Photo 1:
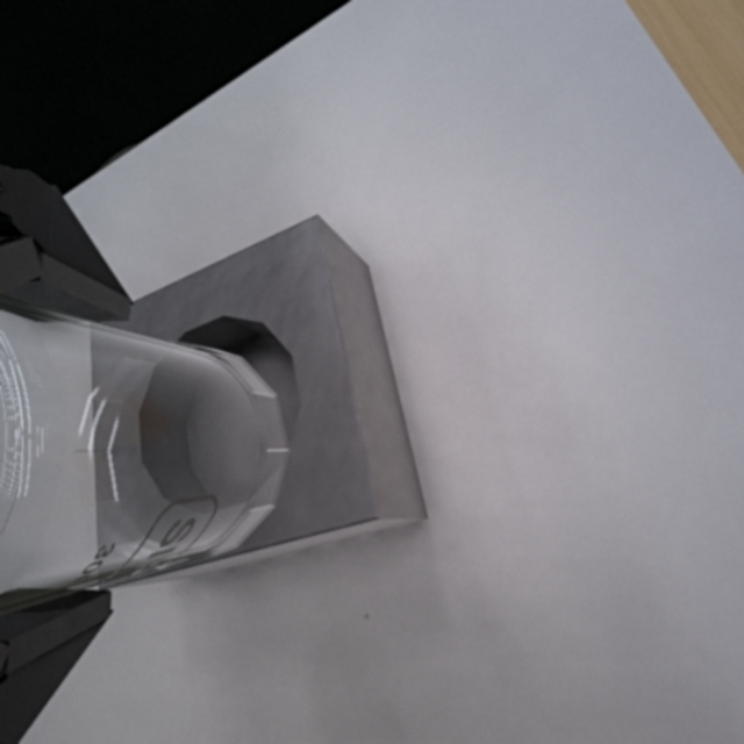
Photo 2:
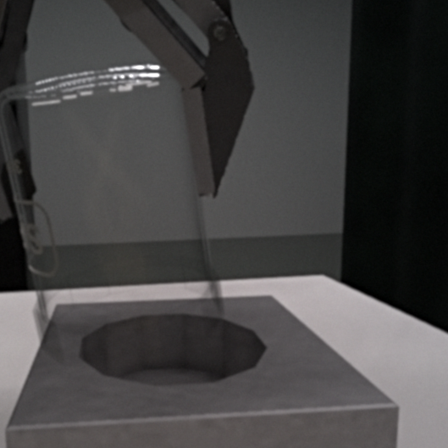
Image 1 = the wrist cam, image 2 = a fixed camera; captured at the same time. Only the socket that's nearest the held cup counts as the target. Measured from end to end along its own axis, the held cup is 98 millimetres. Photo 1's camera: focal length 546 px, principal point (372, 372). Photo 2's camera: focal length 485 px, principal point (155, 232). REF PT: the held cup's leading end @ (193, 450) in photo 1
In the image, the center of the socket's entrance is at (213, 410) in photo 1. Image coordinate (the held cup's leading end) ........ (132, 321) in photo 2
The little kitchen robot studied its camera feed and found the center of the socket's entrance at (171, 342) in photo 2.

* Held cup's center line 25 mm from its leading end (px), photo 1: (147, 450)
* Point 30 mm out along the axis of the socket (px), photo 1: (155, 395)
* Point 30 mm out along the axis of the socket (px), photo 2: (170, 272)
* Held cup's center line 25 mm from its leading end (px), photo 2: (122, 265)
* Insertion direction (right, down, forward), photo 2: [0.02, 0.99, 0.15]
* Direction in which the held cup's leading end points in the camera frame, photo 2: [0.15, 0.96, 0.25]
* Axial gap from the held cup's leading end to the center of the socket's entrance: 8 mm
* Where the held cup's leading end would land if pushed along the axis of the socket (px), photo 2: (133, 340)
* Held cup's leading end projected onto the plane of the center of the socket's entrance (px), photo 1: (209, 452)
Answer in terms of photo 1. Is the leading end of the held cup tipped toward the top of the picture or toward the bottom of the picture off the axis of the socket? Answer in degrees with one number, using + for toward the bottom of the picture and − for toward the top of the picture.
-5
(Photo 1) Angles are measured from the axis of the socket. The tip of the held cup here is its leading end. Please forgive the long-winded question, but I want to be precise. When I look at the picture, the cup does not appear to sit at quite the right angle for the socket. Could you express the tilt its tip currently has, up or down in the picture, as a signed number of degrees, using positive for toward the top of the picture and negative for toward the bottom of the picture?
+5°
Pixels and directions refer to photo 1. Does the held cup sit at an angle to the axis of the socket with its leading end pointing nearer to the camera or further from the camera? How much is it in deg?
8° further
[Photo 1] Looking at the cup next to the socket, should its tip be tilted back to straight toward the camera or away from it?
Its tip should be tilted back toward the camera.
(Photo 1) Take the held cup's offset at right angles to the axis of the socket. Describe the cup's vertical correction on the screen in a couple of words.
Move it up
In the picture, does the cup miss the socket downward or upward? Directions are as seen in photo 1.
It misses downward in the picture.
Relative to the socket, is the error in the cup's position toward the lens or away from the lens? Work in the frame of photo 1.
Toward the lens
